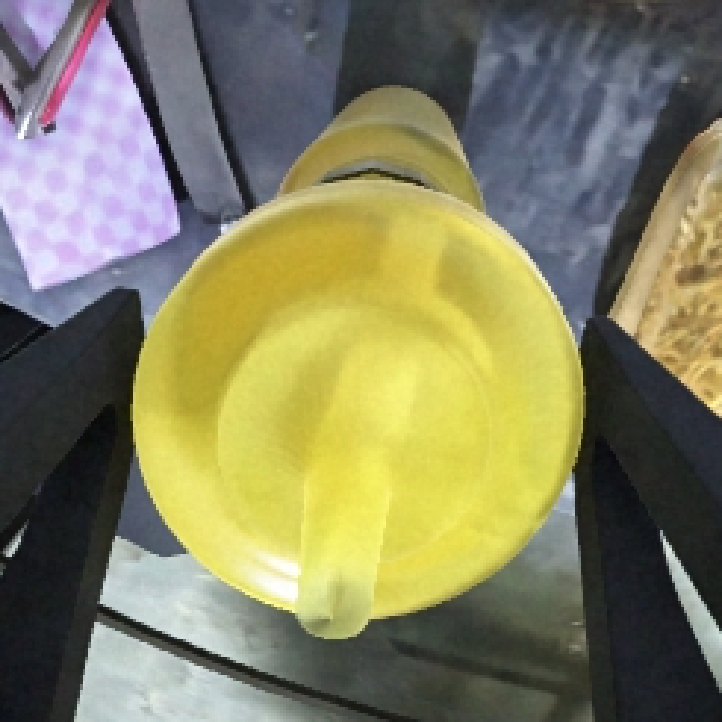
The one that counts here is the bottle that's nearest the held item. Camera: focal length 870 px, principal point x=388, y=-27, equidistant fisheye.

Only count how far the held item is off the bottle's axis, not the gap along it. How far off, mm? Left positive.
-3.7 mm

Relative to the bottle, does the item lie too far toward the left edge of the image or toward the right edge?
It lies too far toward the right edge.

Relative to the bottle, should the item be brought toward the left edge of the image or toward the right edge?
It should be brought toward the left edge.

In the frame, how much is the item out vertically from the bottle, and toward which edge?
14.4 mm, toward the top edge

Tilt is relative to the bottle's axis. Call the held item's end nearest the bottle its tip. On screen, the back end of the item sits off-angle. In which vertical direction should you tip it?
Down

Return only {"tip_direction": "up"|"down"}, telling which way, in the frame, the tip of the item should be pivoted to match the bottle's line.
{"tip_direction": "up"}

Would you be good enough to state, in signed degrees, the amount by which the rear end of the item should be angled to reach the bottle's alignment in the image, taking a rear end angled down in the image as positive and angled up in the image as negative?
+4°
